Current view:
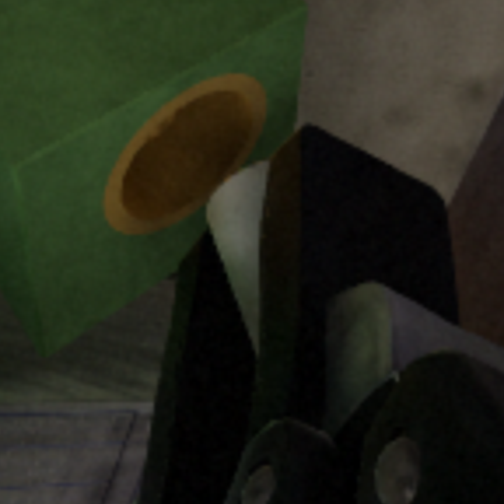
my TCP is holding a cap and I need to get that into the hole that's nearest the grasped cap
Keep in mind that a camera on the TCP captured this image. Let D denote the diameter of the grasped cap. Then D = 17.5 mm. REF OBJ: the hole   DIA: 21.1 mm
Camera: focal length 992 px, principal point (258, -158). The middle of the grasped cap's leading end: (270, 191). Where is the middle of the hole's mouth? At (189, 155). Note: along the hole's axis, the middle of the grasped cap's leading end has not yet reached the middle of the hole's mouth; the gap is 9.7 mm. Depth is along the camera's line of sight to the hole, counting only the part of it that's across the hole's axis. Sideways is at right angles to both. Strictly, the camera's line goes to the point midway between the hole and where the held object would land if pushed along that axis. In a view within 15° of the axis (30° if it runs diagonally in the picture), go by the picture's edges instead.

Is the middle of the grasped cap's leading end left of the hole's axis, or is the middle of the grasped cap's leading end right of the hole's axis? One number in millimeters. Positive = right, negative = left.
4.6
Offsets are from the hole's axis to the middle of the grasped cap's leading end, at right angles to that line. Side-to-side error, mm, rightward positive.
4.6 mm
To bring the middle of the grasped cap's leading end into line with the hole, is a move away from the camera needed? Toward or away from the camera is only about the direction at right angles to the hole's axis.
no
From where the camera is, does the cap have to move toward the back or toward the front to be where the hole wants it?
front
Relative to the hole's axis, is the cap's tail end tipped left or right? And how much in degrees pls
left, 21.5 deg
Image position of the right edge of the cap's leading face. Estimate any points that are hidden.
(332, 162)
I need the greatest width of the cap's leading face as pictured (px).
136 px
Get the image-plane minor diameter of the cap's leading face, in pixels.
65 px
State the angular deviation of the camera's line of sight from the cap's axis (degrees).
63.2 deg
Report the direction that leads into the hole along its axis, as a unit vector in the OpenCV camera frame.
[-0.62, -0.48, 0.62]
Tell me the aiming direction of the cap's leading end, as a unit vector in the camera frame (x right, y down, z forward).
[-0.29, -0.64, 0.71]
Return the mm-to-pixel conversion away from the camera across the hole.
3.8
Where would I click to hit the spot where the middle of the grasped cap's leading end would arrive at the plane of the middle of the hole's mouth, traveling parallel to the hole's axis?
(224, 140)
